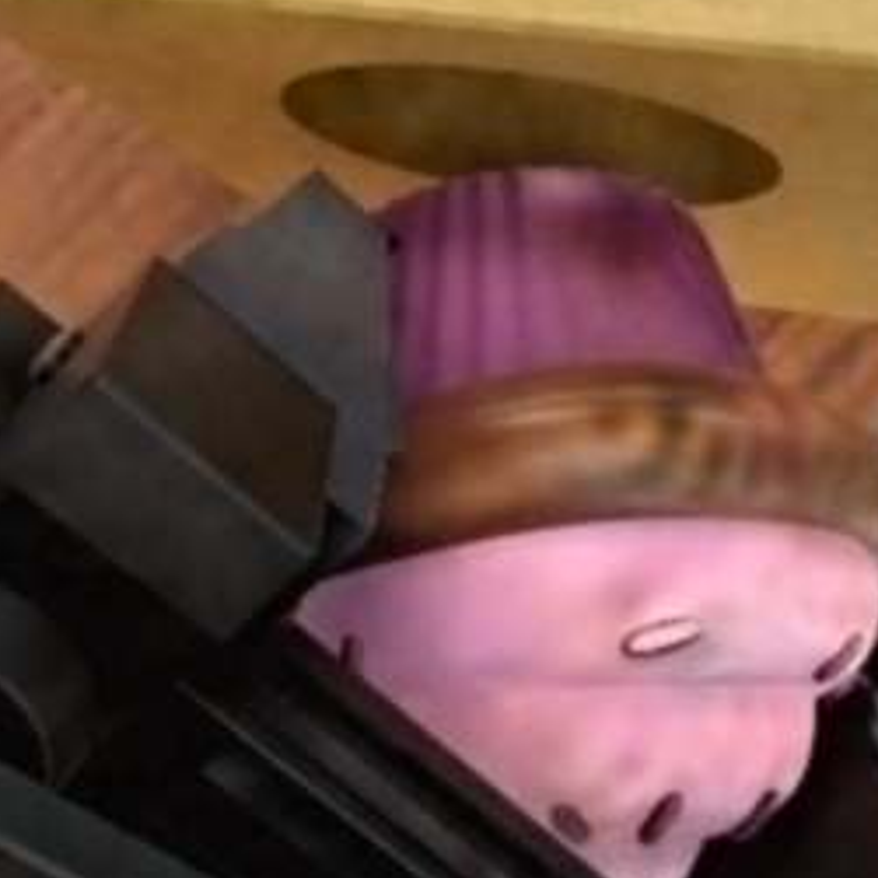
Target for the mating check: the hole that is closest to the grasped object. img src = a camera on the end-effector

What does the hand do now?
Tilt the grasped object's rear end 13.3° left and 16.6° away from the camera, pivoting on its leading end. Move the grasped object 6.6 mm towards the camera. Then push it straight in.

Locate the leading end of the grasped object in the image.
[514, 248]

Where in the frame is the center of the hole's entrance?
[528, 146]

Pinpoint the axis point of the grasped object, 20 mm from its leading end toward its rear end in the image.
[537, 479]

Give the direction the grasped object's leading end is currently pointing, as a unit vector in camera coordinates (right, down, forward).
[-0.08, -0.93, 0.37]

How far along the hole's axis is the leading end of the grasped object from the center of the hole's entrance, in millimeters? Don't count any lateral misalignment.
7.2 mm

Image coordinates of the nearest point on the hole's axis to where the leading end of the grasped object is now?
[514, 234]

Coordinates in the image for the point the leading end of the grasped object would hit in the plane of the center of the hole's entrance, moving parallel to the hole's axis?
[528, 165]
